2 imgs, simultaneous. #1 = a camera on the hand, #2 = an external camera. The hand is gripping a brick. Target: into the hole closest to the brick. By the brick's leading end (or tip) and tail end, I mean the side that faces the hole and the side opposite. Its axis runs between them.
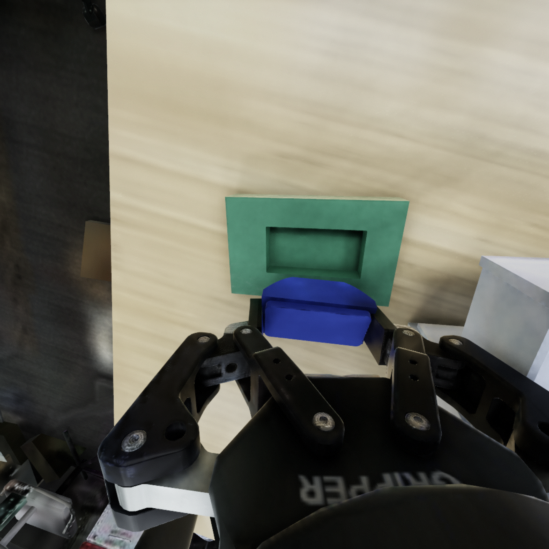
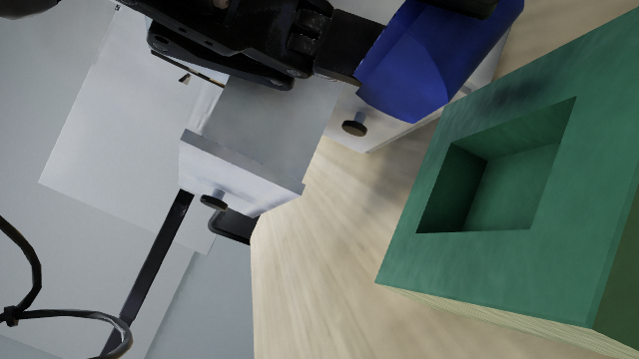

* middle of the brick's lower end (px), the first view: [314, 298]
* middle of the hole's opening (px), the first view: [313, 253]
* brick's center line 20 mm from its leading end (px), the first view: [314, 321]
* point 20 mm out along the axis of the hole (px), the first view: [312, 263]
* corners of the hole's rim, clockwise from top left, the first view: [265, 226], [367, 230], [360, 279], [266, 272]
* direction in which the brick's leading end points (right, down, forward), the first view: [0.10, -0.62, 0.78]
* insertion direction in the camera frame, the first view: [0.17, -0.38, 0.91]
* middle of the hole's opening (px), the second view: [482, 176]
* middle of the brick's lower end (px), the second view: [464, 71]
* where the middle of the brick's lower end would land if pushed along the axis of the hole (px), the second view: [508, 95]
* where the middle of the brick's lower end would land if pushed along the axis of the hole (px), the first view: [314, 288]

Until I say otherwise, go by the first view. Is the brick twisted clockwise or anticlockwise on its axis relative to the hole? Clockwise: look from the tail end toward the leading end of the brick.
clockwise

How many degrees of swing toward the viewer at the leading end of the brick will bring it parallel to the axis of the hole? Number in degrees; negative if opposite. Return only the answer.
-16

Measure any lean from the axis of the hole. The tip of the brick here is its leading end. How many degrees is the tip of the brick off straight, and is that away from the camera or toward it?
16°, toward the camera

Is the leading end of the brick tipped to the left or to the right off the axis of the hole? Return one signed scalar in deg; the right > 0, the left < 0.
-4

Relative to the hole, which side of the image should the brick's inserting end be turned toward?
Right

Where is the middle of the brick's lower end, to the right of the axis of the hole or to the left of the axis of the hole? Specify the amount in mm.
right, 2.9 mm

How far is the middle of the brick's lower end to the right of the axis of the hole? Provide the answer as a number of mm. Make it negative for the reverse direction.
2.9

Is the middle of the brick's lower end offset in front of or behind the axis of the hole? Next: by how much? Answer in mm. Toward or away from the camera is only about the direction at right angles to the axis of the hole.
behind, 26.1 mm

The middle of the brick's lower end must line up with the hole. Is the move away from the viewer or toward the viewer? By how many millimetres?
toward, 26.1 mm

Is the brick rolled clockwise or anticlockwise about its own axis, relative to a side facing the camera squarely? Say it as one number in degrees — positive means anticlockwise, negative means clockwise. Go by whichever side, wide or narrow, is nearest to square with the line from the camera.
-9

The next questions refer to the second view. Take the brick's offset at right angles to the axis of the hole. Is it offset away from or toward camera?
Away

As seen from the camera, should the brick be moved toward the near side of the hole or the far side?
near

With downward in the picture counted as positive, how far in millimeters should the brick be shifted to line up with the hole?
+23.2 mm

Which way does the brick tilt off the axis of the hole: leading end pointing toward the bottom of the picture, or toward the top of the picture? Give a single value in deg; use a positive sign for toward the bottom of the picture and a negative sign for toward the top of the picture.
13
